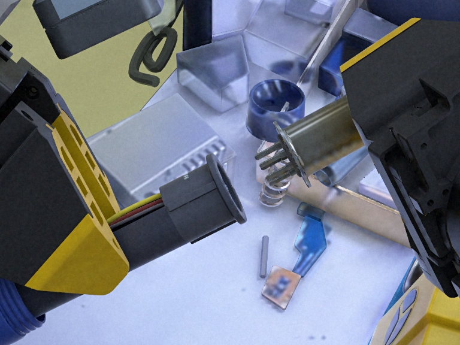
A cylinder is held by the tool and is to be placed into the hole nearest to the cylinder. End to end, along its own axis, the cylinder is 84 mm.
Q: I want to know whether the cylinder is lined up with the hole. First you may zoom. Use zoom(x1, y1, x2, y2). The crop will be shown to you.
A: zoom(160, 40, 380, 260)
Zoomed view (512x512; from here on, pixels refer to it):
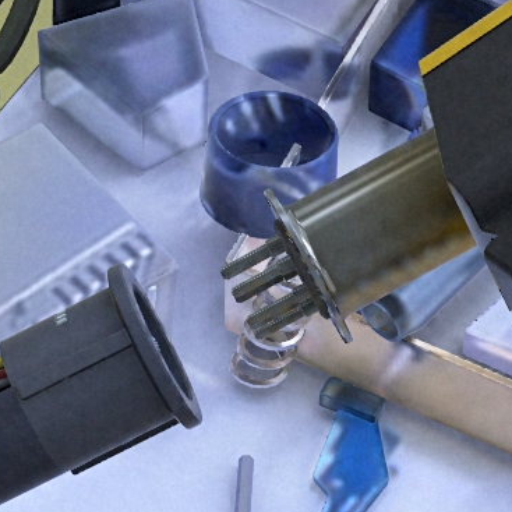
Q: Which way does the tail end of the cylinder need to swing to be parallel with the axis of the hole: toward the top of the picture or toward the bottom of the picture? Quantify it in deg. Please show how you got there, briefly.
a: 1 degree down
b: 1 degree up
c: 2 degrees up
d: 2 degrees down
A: Leading end at [237, 304]
30 mm back along its center line: [397, 217]
If it were straight, that would be at [400, 223]
The difference has a component of 6.4 px toward the top of the picture
At about 6.07 px/mm, that's 6.4 / 6.07 = 1.1 mm
Its tail end leans asin(1.1 / 30) = 2° that way, so its leading end points toward the bottom of the picture
Answer: d
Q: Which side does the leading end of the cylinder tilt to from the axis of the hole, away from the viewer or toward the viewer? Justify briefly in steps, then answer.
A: If it were straight, the cylinder would be seen about 86° from end-on
It's seen about 90° from end-on
Its tail end leans 90 - 86 = 4° away from the viewer, so its leading end points toward the viewer
Answer: toward
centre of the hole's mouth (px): [161, 342]
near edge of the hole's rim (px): [156, 345]
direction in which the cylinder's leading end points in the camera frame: [-0.88, 0.48, 0.02]
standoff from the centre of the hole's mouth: 14.1 mm
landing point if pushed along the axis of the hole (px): [161, 342]
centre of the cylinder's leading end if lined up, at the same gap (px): [237, 304]
